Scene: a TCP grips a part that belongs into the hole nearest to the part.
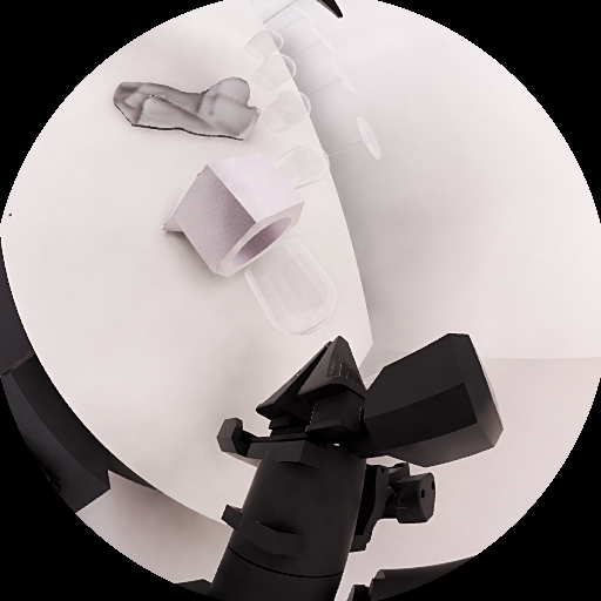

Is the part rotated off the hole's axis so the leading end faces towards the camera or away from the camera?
away
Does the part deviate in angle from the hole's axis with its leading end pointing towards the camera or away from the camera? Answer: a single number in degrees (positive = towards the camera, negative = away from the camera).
-12
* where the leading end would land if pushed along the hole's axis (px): (262, 245)
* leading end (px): (273, 258)
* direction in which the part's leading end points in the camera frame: [-0.54, -0.83, 0.12]
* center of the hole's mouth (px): (261, 242)
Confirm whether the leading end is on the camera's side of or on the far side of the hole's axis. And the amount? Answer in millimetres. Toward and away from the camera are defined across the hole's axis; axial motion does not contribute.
Can't tell exactly from this view: probably between 2.0 mm to the far side and 19.0 mm to the far side. A closer look or another angle would help.
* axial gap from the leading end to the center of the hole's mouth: 14.5 mm
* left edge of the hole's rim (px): (232, 267)
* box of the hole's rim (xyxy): [231, 216, 291, 267]
